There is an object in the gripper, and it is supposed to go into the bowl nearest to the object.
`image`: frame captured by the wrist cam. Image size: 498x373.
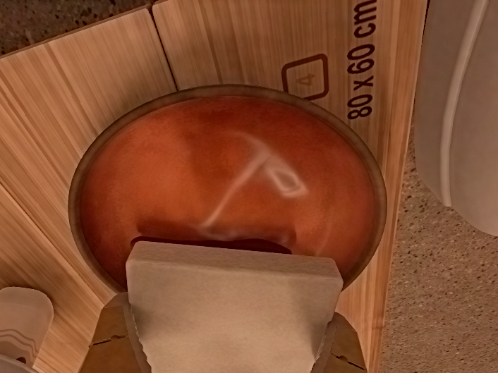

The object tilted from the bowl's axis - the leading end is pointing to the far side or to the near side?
far side

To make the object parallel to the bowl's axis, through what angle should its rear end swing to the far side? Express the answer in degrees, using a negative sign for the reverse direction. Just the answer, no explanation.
+13

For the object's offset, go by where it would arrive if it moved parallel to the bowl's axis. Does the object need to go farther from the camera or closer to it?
Farther from the camera, by 12.6 mm.

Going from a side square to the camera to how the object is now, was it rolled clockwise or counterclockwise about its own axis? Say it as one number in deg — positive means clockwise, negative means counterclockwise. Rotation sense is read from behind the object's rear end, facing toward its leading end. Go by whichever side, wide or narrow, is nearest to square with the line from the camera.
+4

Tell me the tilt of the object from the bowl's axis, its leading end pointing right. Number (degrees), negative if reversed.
+1
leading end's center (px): (229, 310)
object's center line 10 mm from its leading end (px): (228, 323)
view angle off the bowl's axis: 43 deg
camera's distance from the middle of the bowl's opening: 23.2 cm
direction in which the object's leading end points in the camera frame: [0.04, -0.56, 0.82]
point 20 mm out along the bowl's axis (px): (224, 267)

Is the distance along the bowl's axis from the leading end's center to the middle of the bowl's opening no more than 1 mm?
no
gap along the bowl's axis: 63.0 mm
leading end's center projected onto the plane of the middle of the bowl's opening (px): (229, 232)
